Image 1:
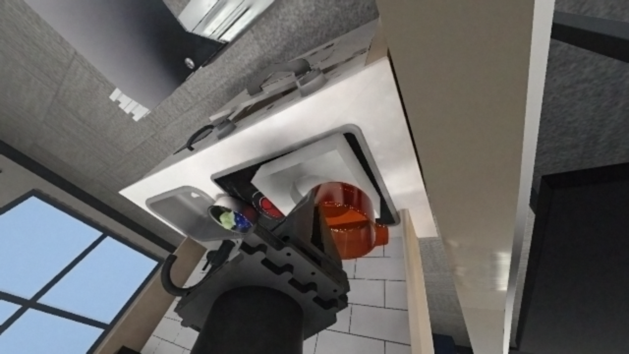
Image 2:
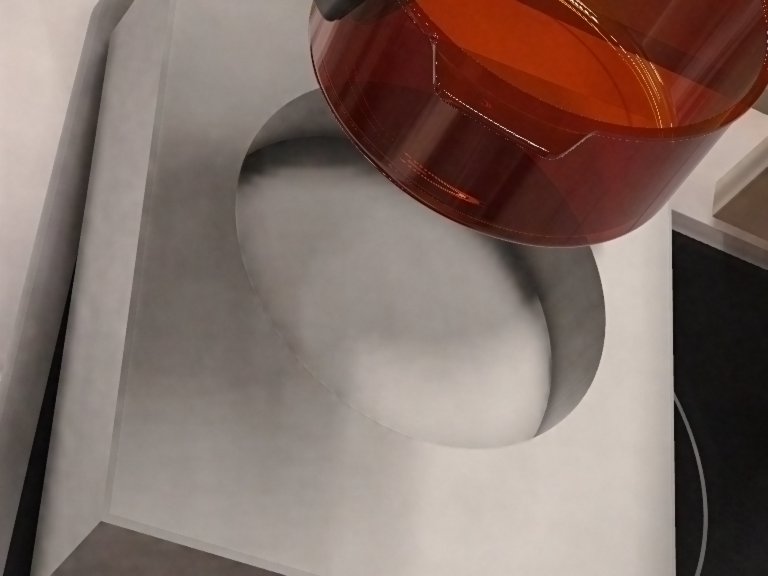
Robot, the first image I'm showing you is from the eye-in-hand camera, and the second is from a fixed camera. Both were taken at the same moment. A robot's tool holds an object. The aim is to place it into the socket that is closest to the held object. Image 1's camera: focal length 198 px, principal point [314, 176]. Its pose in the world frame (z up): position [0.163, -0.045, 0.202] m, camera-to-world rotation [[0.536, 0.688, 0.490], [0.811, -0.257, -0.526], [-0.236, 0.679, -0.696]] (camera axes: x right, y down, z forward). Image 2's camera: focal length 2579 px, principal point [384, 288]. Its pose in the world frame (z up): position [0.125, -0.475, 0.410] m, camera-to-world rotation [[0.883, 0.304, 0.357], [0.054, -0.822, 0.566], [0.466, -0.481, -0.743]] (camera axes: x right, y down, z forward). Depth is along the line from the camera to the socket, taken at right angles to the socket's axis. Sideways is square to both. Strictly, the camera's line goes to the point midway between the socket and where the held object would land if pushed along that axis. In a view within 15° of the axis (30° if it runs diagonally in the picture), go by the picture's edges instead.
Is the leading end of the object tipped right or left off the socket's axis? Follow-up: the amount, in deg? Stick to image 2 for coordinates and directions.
Right, 8°

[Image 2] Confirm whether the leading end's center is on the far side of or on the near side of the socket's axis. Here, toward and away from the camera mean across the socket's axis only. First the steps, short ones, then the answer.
Image 2: leading end at [492, 94], socket at [426, 259]
Image 1: leading end at [337, 208], socket at [320, 198]
Let g be the gap along the axis, d the offset away from image 2's camera, and s the offset to the right in image 2
s ≈ -12.9 mm
In image 2 it looks 32.4 mm out along the axis: 0.68 g + 0.73 d + 0.01 s = 32.4
In image 1 it looks 22.9 mm across the axis (right is positive): 0.98 d + 0.19 s = 22.9
Solving: g = 20.1 mm, d = 25.9 mm
Answer: Far side

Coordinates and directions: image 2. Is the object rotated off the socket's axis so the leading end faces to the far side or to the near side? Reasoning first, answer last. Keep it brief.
Leading end at [492, 94]
20 mm back along its center line: [534, 26]
If it were straight, that would be at [544, 38]
The difference has a component of 2.8 px to the far side
At about 3.47 px/mm, that's 2.8 / 3.47 = 0.8 mm
Its back end leans asin(0.8 / 20) = 2° that way, so its leading end points to the near side
Answer: Near side
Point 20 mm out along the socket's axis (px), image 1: [316, 210]
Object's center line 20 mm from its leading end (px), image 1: [335, 221]
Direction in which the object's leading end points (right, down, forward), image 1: [0.20, -0.57, 0.79]
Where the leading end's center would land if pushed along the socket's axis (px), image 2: [443, 147]
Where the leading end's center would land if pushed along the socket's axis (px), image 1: [340, 195]
